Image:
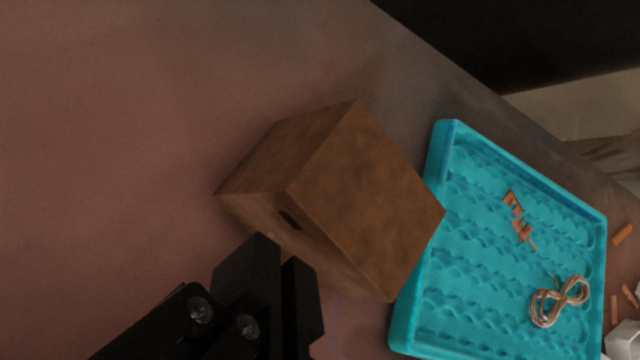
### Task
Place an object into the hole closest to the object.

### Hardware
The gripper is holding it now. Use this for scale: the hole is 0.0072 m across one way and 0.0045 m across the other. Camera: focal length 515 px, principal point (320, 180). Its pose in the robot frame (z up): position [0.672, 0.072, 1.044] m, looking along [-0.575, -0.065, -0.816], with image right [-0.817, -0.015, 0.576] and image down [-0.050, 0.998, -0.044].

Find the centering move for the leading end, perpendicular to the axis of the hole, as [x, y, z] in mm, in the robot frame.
[-1.2, 1.0, -2.7]
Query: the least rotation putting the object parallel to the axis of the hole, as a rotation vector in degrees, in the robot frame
[-2, 2, -7]
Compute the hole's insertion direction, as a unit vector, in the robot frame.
[-0.66, -0.76, 0.00]
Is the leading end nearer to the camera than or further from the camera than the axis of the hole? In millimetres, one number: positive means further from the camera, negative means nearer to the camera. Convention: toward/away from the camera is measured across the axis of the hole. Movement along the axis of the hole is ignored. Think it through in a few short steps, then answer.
Leading end at (277, 236), hole at (290, 220)
Gap along the axis ≈ 6.3 mm
Pushed straight in, it lands at (291, 216)
Its miss has a component of 4.1 px nearer to the camera
Scale that way ≈ 1.35 px/mm
Offset = 4.1 / 1.35 = 3.0 mm
Answer: -3.0
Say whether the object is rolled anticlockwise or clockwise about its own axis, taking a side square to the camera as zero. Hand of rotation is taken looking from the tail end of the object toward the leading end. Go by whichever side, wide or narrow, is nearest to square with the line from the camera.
clockwise
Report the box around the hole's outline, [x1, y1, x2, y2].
[276, 211, 303, 230]
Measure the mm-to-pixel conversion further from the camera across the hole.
1.3
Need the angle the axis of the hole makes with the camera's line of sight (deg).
70°
